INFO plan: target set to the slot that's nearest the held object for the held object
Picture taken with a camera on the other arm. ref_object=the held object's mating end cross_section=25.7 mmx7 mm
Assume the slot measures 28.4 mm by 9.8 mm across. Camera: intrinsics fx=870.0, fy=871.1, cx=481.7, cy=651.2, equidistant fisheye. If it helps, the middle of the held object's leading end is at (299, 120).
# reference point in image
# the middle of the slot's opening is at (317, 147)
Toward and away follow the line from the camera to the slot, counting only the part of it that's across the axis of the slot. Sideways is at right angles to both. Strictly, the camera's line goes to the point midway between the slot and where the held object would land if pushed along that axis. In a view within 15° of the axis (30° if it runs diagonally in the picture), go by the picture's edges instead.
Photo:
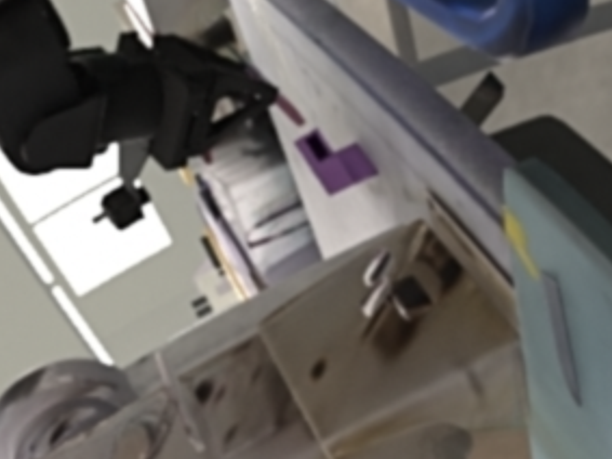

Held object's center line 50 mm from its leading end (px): (267, 87)
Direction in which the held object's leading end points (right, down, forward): [0.30, 0.00, 0.95]
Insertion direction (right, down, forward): [0.21, 0.10, 0.97]
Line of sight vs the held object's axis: 45°
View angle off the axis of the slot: 45°

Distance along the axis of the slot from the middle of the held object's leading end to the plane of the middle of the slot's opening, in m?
Can't tell exactly from this far: probably 0.0260 to 0.1010 m. A closer look would help.
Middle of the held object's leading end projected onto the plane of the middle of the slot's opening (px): (316, 145)
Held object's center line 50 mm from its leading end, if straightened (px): (273, 80)

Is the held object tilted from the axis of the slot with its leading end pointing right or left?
Right

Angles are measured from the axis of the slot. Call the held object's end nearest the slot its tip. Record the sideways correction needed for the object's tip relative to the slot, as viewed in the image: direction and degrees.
Left, 7°

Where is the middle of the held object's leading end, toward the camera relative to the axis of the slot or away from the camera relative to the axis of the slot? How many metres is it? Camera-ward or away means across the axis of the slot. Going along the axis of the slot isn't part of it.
Unclear from this view: somewhere between 0.0050 m toward and 0.0060 m away. I'd look again from closer, or from another side.

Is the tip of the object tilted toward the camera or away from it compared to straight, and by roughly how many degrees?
Away from the camera, 2°

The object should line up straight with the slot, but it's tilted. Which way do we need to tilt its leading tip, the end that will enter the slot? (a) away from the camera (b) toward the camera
b

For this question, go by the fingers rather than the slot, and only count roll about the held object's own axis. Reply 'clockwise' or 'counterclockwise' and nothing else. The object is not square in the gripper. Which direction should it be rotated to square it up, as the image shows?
counterclockwise

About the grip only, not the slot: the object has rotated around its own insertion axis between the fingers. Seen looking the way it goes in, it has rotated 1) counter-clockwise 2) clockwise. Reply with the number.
2
